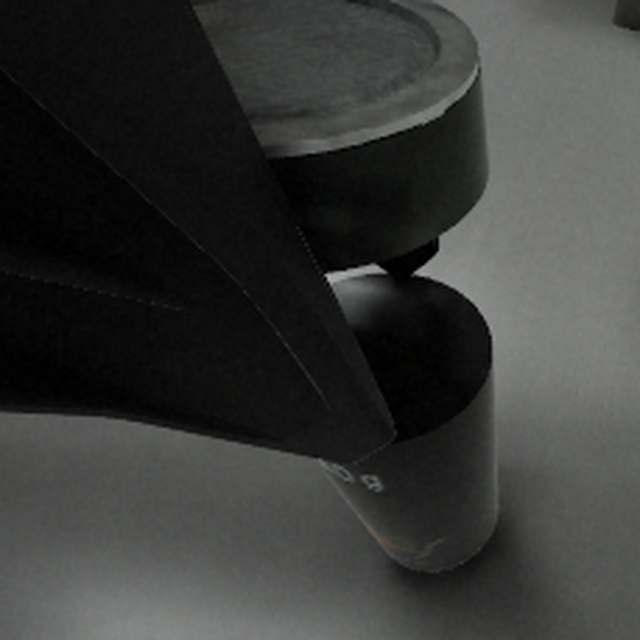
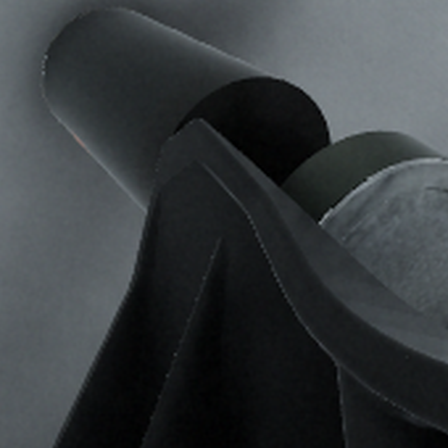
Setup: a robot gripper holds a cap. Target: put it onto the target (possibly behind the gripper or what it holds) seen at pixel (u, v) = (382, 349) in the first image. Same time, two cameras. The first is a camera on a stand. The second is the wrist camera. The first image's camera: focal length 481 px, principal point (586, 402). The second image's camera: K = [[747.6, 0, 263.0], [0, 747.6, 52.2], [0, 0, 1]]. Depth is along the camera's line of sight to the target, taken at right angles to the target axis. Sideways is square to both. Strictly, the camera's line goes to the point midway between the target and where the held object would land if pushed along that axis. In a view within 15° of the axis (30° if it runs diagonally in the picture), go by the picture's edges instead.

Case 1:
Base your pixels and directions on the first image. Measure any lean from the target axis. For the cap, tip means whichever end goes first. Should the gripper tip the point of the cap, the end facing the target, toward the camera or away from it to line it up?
Away from it
